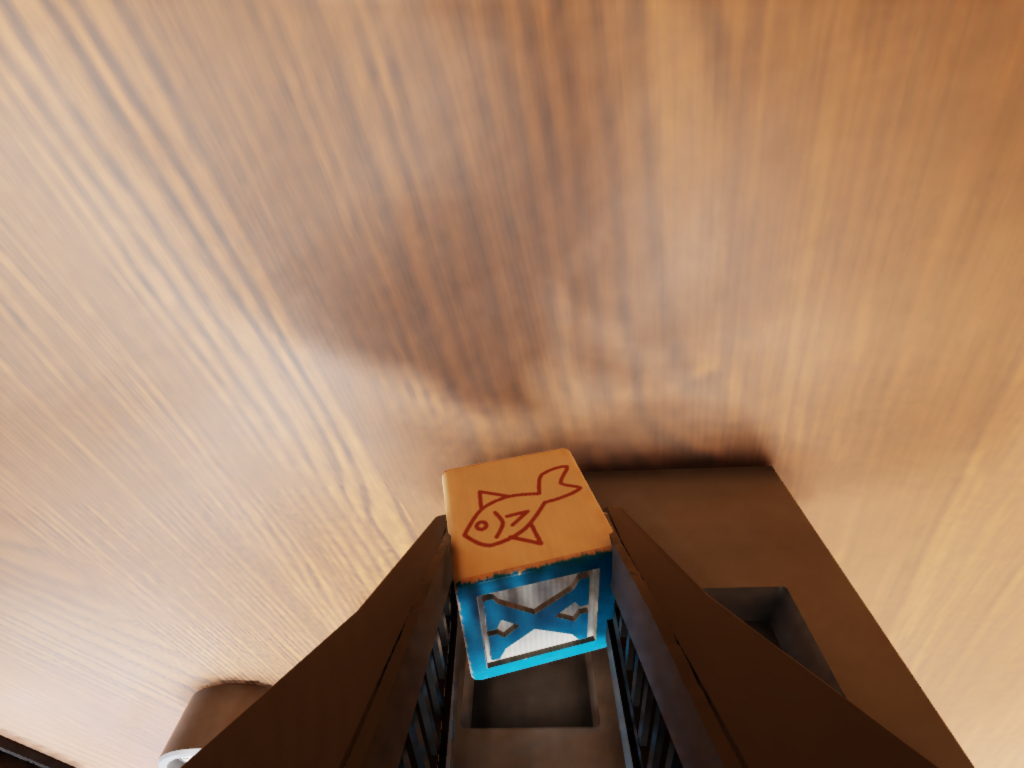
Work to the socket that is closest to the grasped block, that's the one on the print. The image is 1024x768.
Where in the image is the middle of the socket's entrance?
(528, 651)
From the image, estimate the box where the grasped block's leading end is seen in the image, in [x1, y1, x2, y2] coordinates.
[456, 535, 615, 684]
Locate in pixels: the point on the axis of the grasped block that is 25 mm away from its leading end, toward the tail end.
(523, 520)
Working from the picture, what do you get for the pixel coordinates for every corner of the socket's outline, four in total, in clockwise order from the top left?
(471, 593), (583, 591), (601, 726), (459, 728)
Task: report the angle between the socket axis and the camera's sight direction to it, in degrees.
24 deg
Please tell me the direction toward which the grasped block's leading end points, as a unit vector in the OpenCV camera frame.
[0.06, 0.87, 0.49]
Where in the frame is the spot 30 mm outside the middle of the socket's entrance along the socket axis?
(523, 583)
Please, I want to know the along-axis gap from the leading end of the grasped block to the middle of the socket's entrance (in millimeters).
20.3 mm
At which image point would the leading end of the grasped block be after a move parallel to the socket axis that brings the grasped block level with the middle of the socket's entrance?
(530, 642)
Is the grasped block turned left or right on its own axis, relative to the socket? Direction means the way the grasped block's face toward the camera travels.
Right
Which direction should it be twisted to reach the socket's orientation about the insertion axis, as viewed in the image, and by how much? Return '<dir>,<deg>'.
clockwise,13
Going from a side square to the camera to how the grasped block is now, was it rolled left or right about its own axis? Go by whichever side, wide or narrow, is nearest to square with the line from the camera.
Right
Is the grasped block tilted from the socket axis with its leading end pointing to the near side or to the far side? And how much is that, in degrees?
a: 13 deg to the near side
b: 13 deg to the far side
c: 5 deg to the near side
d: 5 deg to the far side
c
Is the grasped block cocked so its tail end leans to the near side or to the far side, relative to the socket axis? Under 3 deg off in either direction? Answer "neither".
Far side
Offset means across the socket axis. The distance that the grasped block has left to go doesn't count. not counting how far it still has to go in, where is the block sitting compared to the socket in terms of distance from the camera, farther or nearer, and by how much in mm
farther, 2.2 mm
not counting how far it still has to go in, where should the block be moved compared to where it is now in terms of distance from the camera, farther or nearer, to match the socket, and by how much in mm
nearer, 2.2 mm
